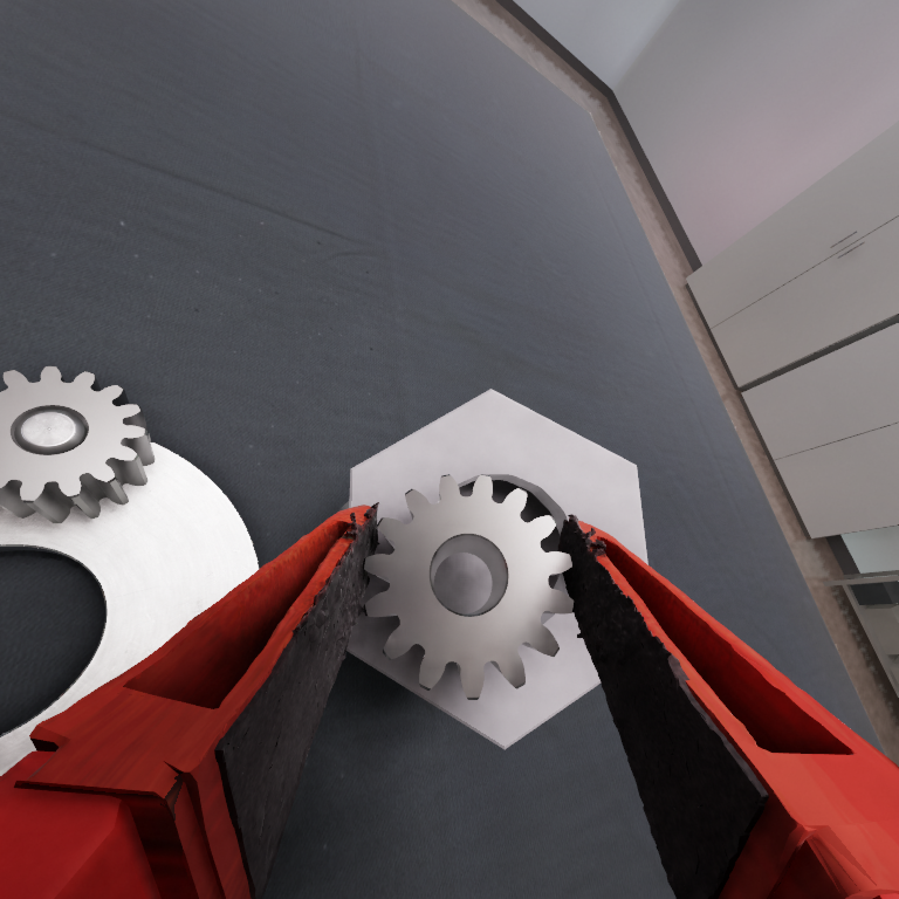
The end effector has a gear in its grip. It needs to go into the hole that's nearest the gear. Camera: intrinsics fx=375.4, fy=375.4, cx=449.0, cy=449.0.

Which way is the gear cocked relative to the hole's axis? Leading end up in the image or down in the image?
down
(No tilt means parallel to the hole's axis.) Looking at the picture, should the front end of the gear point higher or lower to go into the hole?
higher
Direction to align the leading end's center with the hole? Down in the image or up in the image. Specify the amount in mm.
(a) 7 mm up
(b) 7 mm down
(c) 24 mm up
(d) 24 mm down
a
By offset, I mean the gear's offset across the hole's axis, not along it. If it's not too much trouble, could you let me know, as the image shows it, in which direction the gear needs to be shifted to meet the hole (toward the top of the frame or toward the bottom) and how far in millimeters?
Toward the top of the frame, 7 mm
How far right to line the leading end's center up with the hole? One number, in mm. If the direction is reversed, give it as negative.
+10
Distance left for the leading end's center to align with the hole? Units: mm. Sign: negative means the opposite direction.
-10
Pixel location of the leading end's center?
(463, 582)
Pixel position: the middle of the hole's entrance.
(497, 552)
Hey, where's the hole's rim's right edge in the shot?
(577, 552)
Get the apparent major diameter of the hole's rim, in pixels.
165
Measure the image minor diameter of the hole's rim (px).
157
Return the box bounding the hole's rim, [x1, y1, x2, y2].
[417, 474, 576, 638]
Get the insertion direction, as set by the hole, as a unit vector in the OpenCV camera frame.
[0.00, 0.20, 0.98]
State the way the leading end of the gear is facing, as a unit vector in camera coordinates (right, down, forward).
[-0.01, 0.40, 0.92]
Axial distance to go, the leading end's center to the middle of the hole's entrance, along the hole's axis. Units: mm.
Can't tell exactly when looking along the axis: roughly 5 to 17 mm. A side view would help.
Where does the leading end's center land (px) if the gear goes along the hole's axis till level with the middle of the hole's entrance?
(462, 578)
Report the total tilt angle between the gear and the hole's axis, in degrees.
11.8
